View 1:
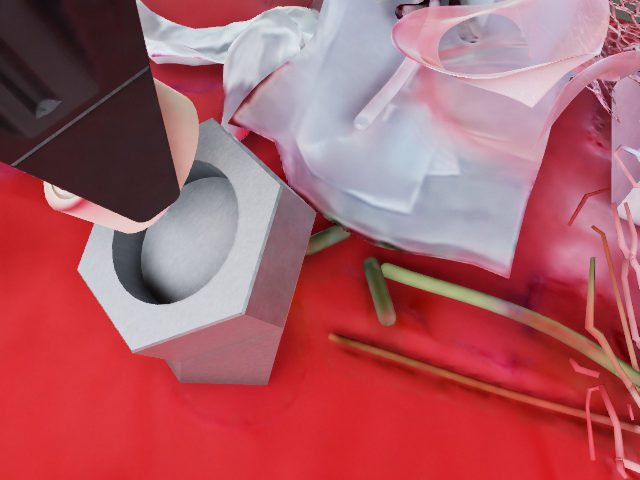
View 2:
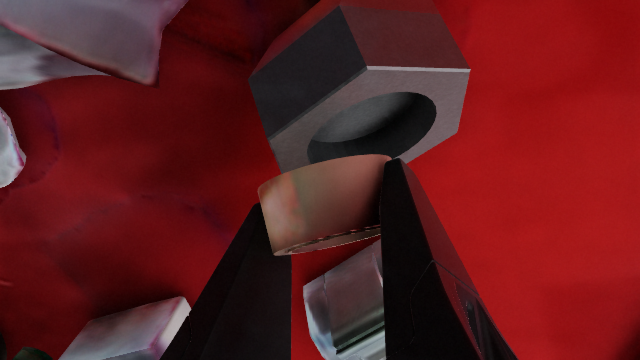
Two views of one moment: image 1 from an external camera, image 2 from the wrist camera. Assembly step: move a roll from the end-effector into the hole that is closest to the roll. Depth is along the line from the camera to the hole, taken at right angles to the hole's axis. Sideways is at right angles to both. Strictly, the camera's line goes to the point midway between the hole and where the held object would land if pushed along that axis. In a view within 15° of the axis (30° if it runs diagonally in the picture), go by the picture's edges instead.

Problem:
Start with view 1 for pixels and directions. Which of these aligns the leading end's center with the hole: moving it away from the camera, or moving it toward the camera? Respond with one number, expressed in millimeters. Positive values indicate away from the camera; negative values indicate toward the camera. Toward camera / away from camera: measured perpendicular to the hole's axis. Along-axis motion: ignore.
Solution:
-10.7
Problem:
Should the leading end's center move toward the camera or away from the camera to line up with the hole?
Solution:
toward
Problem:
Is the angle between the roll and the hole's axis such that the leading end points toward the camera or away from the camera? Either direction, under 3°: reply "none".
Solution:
toward
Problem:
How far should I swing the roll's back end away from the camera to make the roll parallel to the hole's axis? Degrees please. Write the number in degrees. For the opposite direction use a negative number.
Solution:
-13
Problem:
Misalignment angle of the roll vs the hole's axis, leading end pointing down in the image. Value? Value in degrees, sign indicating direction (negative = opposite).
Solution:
-7
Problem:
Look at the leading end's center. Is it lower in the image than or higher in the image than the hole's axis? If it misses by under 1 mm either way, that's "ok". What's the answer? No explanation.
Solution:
higher
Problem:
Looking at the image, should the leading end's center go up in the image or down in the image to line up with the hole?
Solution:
down
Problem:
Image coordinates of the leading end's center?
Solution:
(152, 163)
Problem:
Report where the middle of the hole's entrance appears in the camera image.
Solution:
(172, 229)
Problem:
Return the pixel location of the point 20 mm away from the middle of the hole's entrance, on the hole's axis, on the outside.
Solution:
(115, 201)
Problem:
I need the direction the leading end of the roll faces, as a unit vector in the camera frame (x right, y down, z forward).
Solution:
[0.61, 0.27, 0.75]
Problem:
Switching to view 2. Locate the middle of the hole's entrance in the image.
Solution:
(372, 136)
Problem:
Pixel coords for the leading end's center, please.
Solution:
(324, 174)
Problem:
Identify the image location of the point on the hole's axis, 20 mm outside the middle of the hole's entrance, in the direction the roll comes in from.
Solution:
(399, 199)
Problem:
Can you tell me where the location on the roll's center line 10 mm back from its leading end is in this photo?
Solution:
(334, 210)
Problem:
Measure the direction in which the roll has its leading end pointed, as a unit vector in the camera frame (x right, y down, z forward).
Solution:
[-0.25, -0.94, 0.21]
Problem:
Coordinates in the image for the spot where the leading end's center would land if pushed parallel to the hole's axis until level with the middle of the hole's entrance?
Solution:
(316, 153)
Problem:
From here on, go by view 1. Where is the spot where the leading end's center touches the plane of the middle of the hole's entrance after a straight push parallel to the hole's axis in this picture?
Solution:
(168, 173)
